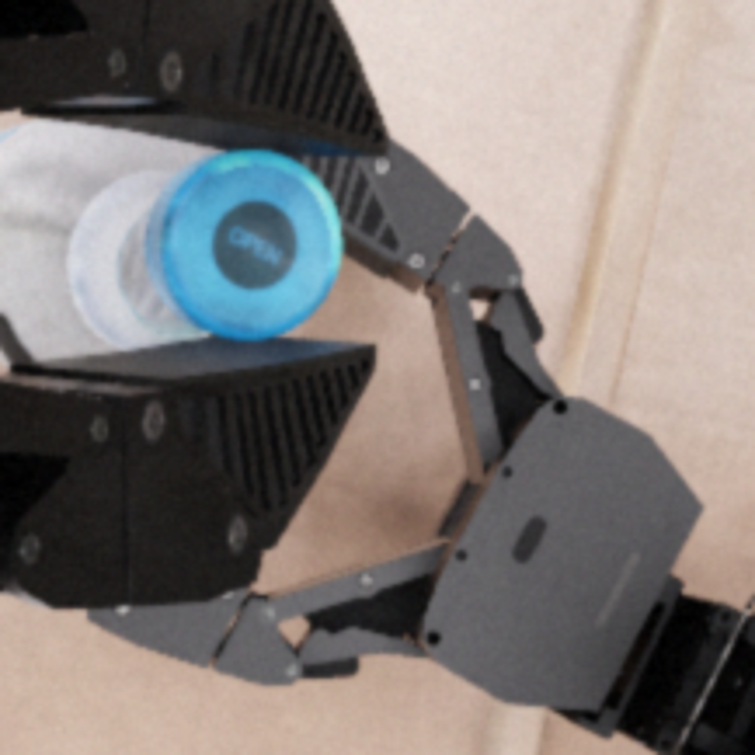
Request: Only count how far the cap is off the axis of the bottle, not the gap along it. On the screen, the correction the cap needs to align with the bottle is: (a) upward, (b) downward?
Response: (b) downward
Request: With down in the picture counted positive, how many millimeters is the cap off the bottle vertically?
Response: -5.3 mm
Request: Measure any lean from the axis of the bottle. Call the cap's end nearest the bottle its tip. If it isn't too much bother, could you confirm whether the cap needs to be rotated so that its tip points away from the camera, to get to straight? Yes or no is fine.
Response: No
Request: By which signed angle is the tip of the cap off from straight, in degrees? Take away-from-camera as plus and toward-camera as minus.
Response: +7°
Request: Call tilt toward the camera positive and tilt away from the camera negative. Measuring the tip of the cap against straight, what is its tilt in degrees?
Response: -7°
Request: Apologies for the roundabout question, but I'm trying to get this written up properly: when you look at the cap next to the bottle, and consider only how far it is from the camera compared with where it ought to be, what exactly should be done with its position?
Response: Move it closer to the camera
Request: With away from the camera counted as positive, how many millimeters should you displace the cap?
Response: -7.4 mm
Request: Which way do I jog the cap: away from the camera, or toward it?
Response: toward
